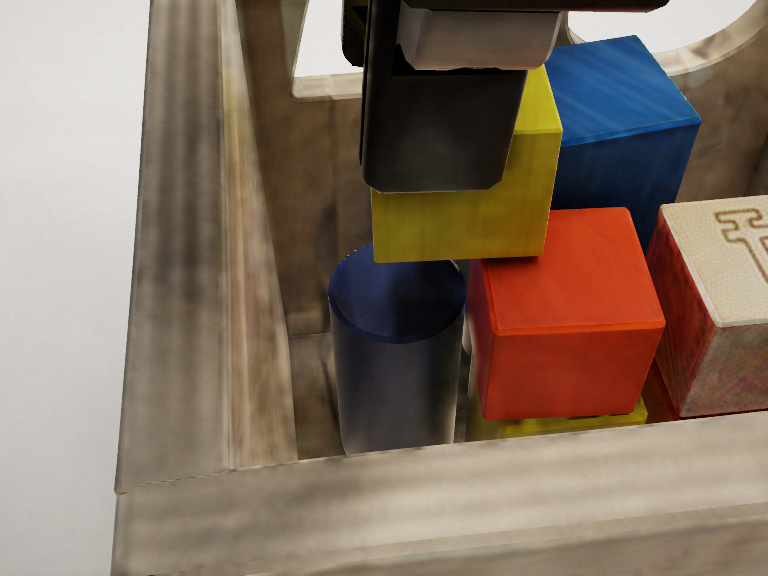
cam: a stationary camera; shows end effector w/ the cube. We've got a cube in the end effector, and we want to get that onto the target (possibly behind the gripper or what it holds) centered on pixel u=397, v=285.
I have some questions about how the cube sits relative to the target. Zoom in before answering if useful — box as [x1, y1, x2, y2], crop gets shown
[170, 0, 630, 460]
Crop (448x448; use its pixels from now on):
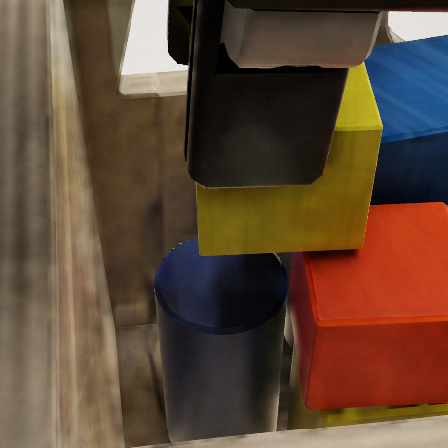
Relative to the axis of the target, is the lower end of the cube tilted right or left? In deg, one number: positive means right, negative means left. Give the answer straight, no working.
0.9
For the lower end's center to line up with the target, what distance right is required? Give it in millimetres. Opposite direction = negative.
-10.0
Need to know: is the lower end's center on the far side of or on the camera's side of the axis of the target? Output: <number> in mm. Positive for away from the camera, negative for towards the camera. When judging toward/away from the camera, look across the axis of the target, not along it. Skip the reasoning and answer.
-3.2
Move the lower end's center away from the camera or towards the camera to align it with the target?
away
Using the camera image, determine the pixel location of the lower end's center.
(273, 199)
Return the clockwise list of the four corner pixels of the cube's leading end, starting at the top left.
(194, 153), (339, 146), (363, 250), (198, 258)
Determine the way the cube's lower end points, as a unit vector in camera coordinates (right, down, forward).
[0.03, 0.68, 0.74]
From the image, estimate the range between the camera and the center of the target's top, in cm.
18.6 cm
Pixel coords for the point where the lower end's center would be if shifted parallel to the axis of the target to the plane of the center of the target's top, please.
(268, 291)
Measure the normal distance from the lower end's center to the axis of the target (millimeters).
10.5
